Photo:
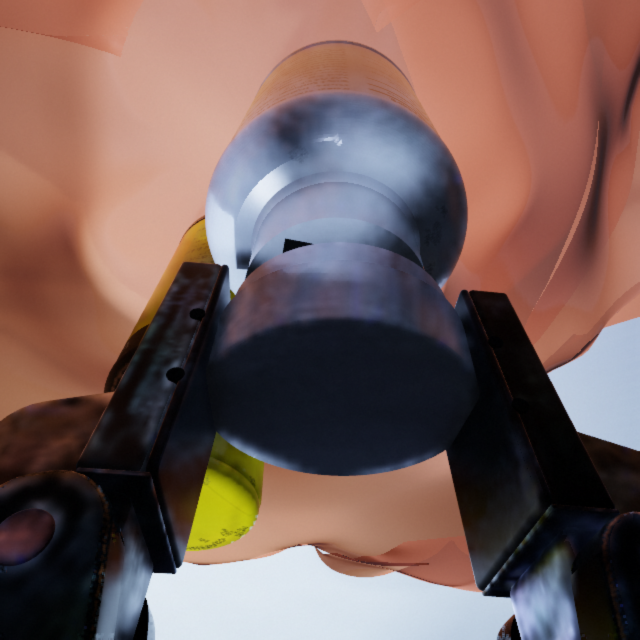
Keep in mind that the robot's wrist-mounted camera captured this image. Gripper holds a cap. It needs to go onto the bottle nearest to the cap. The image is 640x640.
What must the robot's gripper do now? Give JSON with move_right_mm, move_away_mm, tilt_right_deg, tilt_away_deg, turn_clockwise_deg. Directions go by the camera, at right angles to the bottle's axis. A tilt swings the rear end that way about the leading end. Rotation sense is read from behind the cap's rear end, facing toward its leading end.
{"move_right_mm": -0.6, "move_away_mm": -2.2, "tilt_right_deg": 1, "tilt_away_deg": -7, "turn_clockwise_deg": 0}

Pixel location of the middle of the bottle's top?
[335, 301]

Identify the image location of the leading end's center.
[338, 331]

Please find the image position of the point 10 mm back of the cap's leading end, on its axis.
[338, 378]

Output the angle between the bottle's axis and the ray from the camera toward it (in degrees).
37°

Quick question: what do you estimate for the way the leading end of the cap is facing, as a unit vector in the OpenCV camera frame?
[0.04, -0.71, 0.70]

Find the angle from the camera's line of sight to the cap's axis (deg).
47°

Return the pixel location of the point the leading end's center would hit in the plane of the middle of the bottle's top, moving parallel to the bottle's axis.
[338, 311]

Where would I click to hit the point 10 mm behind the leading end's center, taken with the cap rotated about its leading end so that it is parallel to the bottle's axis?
[339, 373]
